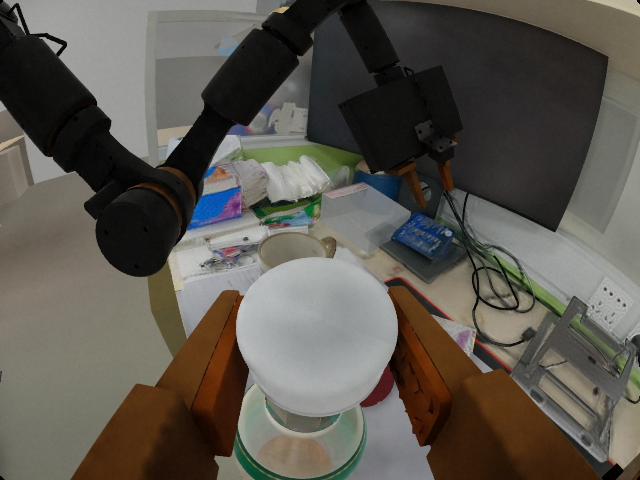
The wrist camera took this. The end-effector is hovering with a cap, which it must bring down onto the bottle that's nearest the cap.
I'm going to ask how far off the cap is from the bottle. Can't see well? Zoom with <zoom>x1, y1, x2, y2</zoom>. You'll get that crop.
<zoom>180, 200, 460, 480</zoom>
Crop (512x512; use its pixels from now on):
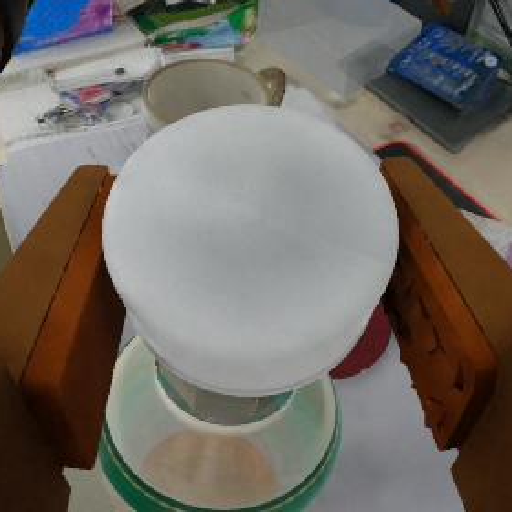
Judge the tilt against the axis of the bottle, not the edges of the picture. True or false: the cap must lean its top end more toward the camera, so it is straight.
False
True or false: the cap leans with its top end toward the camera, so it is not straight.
True
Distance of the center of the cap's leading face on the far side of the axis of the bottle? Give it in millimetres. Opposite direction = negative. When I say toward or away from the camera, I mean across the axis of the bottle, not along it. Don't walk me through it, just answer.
-4
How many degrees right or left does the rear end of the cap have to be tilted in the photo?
4° right.
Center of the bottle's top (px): (231, 338)
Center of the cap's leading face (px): (249, 275)
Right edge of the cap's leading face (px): (373, 289)
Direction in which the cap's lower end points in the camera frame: [-0.02, 0.72, 0.69]
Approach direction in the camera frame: [-0.11, 0.83, 0.54]
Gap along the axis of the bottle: 26 mm
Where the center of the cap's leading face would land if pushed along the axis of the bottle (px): (233, 361)
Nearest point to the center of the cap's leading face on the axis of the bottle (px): (246, 247)
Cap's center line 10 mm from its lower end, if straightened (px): (259, 224)
